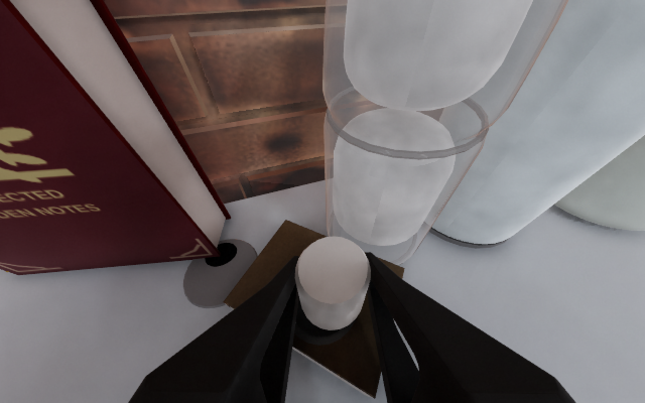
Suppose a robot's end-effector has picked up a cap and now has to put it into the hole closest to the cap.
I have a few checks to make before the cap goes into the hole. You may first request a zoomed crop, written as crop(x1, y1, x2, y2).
crop(260, 220, 410, 370)
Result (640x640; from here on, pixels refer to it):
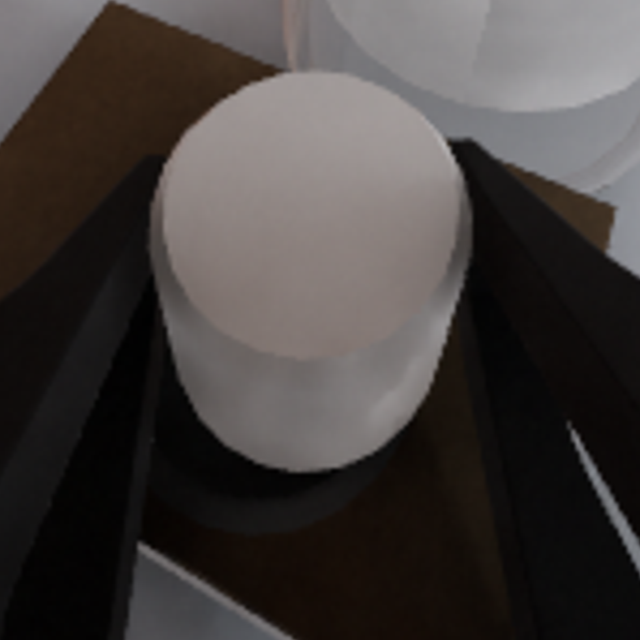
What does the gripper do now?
Swing the cap's upper end 4° toward the camera, pivoting on its lower end. Shift the cap 5.6 mm left and 1.6 mm toward the camera. Then push it straight in.
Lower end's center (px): (307, 308)
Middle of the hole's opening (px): (265, 330)
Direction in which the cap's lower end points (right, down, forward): [0.02, 0.72, 0.69]
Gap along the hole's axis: 4.0 mm
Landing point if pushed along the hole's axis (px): (306, 318)
